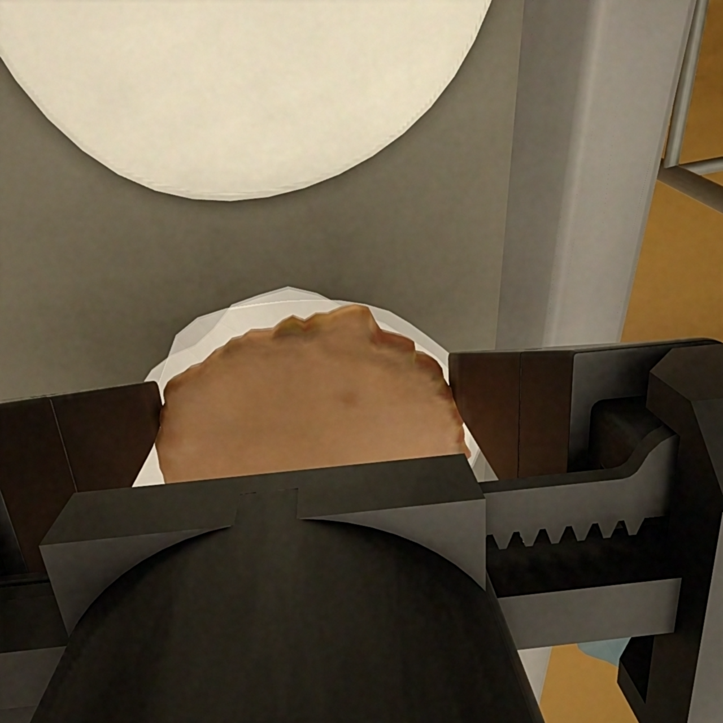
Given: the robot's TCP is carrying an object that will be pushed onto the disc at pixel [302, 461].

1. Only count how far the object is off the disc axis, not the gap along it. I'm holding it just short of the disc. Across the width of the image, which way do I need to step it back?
To the left.
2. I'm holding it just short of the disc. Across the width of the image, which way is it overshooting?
To the right.
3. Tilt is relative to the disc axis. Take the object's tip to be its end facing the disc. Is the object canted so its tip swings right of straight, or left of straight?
Right
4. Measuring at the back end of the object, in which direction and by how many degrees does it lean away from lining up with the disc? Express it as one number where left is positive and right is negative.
+6°
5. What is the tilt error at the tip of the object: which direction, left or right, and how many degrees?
Right, 6°
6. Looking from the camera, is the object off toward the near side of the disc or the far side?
Near side
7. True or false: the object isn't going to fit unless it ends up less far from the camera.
False
